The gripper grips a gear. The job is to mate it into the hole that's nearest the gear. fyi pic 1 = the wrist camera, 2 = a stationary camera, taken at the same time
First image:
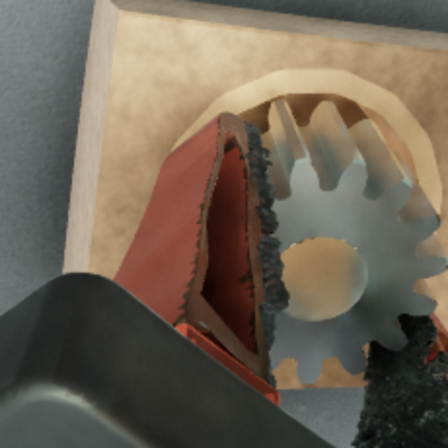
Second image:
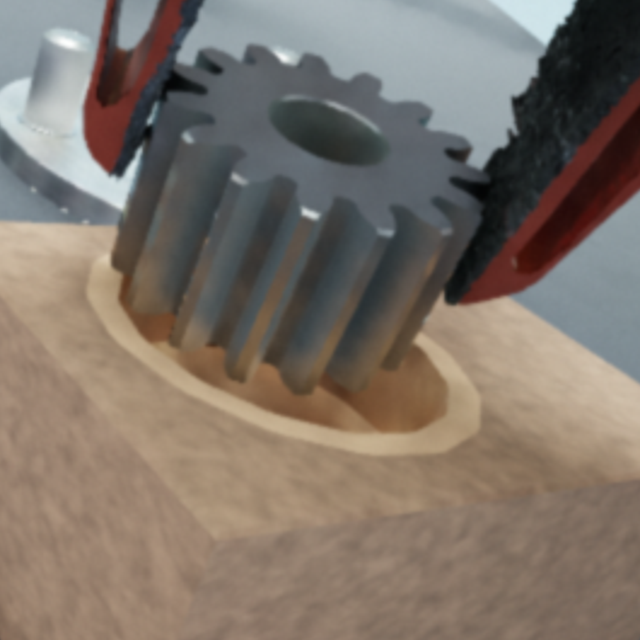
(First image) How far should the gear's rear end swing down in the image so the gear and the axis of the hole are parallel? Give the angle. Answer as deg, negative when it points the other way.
-9
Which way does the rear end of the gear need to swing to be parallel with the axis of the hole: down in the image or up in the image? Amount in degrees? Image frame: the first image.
9 deg up
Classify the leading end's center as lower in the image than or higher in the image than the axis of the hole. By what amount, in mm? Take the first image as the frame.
4.0 mm higher
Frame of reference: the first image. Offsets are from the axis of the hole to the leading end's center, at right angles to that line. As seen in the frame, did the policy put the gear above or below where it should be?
Above
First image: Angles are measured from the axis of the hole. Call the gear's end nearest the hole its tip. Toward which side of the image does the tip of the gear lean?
Right
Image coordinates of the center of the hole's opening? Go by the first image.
(303, 215)
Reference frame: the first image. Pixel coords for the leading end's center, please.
(293, 206)
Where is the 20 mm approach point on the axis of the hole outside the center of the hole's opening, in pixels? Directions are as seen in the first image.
(341, 252)
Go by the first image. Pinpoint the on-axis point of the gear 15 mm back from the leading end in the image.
(307, 247)
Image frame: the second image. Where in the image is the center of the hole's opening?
(283, 335)
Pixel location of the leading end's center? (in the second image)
(259, 289)
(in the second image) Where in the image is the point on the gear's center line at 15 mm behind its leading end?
(298, 199)
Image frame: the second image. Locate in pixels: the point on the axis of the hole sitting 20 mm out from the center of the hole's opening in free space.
(336, 203)
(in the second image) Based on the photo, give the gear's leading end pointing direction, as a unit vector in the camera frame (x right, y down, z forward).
[-0.24, 0.74, 0.63]
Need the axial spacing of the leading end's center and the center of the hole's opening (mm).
5.4
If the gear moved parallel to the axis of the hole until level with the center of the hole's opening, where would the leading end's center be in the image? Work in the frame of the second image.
(246, 323)
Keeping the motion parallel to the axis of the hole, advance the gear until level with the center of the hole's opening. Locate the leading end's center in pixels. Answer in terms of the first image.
(284, 198)
